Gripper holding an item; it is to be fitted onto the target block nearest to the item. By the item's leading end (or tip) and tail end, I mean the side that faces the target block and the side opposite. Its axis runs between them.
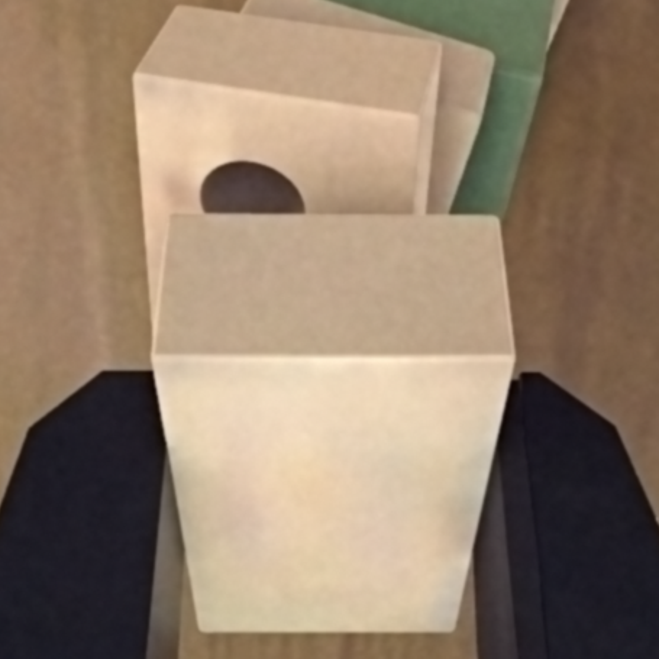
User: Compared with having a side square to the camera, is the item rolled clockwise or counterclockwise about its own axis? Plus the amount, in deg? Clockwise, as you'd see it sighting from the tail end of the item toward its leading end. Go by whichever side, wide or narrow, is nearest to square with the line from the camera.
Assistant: Clockwise, 1°
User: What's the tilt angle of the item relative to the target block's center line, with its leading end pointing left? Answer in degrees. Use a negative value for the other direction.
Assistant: 15
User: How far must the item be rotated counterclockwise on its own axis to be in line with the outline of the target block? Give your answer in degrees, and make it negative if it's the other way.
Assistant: 0
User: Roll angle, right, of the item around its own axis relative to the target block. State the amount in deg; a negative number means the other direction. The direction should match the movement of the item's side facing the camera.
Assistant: 0
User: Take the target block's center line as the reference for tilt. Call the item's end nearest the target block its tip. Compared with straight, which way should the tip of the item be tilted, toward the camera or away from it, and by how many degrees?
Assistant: Away from the camera, 9°
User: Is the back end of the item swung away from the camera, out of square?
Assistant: Yes
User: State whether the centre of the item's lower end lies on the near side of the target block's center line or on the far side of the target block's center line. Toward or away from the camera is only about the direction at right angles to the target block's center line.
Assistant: Near side
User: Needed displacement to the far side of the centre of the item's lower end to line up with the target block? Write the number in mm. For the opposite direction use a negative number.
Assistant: 2.3
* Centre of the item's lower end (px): x=329, y=384
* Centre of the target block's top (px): x=272, y=312
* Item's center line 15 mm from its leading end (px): x=329, y=520
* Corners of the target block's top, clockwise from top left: x=128, y=70, x=424, y=115, x=389, y=507, x=157, y=462
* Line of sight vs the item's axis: 59°
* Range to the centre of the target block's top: 14.4 cm
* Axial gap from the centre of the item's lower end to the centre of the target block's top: 9.5 mm
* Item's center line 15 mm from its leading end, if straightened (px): x=295, y=499
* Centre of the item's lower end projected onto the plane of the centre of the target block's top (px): x=348, y=322
